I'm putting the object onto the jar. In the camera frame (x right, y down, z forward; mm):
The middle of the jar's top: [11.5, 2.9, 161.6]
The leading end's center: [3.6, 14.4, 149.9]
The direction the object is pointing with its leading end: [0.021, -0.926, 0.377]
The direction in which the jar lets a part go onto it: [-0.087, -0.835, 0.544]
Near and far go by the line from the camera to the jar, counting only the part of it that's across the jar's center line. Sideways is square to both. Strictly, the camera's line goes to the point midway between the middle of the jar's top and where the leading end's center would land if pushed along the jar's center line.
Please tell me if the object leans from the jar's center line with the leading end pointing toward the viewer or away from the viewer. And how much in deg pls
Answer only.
10° toward
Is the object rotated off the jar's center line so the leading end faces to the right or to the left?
Right
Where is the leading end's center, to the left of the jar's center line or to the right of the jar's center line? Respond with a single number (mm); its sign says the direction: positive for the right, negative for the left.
-8.9
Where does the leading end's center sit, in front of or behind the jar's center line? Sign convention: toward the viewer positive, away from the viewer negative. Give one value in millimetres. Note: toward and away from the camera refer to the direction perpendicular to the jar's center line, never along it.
4.5
